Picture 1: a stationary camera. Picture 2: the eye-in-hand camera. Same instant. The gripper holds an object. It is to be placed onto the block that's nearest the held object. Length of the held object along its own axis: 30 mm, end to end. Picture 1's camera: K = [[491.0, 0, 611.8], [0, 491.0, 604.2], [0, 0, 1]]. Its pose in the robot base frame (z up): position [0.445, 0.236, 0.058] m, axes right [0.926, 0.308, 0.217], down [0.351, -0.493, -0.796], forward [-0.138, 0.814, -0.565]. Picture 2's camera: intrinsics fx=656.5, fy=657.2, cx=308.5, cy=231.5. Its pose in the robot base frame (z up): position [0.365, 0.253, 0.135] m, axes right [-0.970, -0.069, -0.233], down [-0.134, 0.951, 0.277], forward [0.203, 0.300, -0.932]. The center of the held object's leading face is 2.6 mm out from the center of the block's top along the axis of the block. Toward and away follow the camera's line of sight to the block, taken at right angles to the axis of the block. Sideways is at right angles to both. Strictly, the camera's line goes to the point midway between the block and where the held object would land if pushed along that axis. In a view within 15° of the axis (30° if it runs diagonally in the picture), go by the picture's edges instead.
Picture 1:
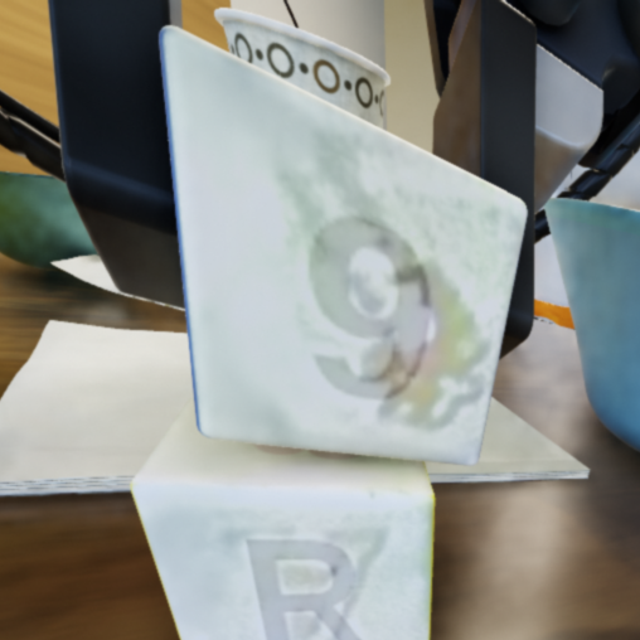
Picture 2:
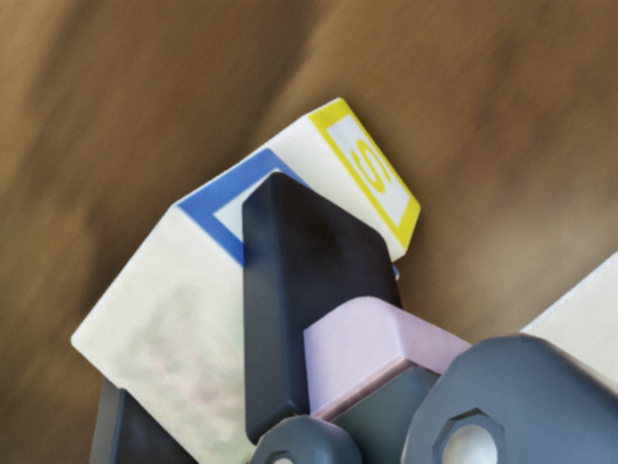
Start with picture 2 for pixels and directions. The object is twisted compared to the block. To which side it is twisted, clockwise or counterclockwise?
Counterclockwise
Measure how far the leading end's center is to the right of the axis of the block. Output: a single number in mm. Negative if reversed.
-0.7
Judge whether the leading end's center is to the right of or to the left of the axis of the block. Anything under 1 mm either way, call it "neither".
neither
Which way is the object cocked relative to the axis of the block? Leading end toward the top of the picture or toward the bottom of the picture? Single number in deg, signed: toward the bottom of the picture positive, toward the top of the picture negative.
-5
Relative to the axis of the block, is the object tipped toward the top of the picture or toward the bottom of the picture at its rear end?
Down
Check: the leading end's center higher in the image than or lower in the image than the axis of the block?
Lower
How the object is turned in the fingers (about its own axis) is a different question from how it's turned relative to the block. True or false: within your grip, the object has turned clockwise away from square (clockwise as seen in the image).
False
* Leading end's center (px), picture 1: (336, 413)
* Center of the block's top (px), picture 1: (303, 440)
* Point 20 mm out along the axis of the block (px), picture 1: (278, 259)
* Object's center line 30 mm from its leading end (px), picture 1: (348, 134)
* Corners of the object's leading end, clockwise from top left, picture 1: (189, 356), (414, 398), (480, 470), (198, 441)
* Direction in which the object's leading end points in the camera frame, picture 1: [-0.32, 0.81, 0.49]
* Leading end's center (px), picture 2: (281, 264)
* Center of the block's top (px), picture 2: (289, 230)
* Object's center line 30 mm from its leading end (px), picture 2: (199, 356)
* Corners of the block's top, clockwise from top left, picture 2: (177, 207), (303, 109), (408, 253), (275, 337)
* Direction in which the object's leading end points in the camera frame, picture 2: [0.32, -0.36, 0.88]
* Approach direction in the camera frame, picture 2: [0.23, -0.28, 0.93]
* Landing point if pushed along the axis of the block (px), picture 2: (285, 260)
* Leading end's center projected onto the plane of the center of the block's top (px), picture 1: (337, 432)
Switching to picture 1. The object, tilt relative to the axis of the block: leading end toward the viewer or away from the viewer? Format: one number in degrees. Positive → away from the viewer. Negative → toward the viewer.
-1
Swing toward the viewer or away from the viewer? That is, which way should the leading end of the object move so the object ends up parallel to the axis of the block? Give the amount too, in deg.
Away, 1 degree
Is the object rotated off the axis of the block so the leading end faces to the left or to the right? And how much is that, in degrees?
Left, 7 degrees
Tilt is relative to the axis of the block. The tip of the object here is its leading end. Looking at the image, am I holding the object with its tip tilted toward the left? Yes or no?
Yes
